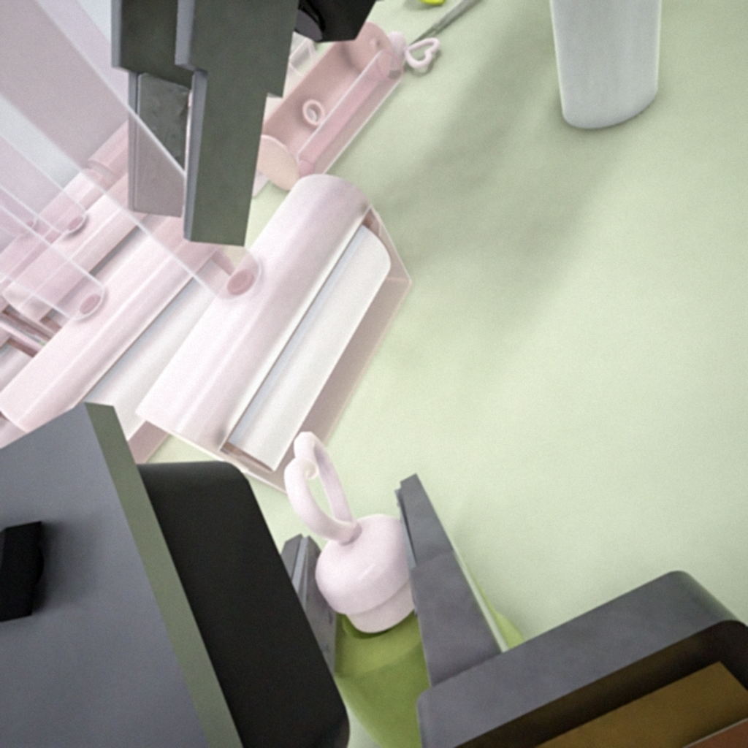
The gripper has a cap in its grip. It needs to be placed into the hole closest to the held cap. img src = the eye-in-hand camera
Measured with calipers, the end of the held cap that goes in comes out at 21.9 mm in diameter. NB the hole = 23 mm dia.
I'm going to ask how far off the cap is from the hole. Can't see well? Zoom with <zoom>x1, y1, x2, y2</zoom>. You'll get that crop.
<zoom>170, 340, 540, 710</zoom>
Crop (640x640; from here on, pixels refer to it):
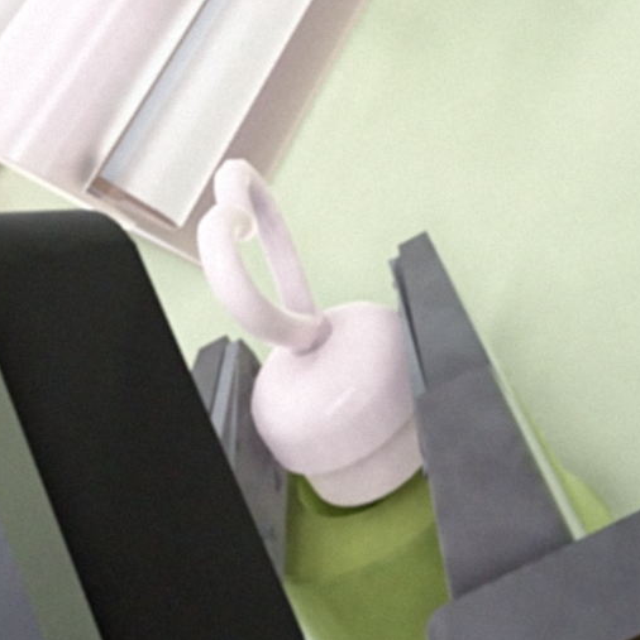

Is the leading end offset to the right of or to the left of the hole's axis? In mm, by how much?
right, 0.4 mm

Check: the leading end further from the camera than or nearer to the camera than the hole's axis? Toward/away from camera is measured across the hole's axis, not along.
nearer

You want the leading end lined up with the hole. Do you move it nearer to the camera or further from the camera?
further

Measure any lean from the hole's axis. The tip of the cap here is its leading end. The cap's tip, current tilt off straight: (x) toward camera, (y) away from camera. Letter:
y

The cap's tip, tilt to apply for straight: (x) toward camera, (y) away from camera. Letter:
x

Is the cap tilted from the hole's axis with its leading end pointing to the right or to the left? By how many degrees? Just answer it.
0°

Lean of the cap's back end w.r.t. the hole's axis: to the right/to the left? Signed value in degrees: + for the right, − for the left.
0

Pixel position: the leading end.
(376, 441)

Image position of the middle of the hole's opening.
(372, 442)

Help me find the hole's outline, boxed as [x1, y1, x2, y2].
[297, 378, 449, 517]

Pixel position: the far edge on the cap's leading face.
(353, 406)

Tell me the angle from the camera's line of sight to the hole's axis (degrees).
58°

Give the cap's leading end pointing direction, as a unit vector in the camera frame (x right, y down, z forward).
[0.48, 0.85, 0.22]

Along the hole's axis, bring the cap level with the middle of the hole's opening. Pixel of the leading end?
(386, 457)
